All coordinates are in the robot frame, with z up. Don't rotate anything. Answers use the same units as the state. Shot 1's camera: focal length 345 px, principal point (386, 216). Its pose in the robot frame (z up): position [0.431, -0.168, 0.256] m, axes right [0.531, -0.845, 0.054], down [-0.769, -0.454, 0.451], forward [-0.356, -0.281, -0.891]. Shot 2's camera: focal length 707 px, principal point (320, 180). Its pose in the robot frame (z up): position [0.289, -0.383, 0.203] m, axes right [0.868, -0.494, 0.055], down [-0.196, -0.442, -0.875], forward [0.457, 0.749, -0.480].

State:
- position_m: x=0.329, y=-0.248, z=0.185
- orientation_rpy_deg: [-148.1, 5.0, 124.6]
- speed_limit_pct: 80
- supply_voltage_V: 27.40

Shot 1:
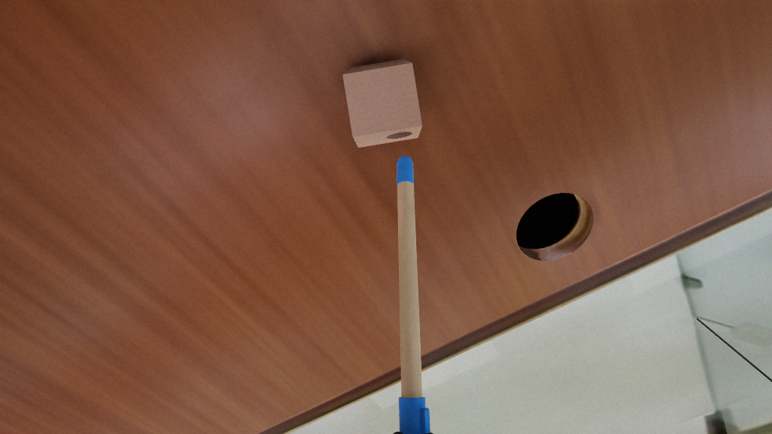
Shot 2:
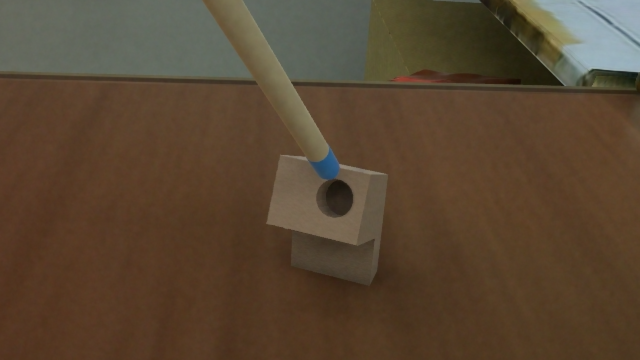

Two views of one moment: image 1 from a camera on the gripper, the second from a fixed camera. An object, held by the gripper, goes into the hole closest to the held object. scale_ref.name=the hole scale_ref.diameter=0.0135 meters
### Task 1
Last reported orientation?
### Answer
[-148.1, 5.0, 124.6]
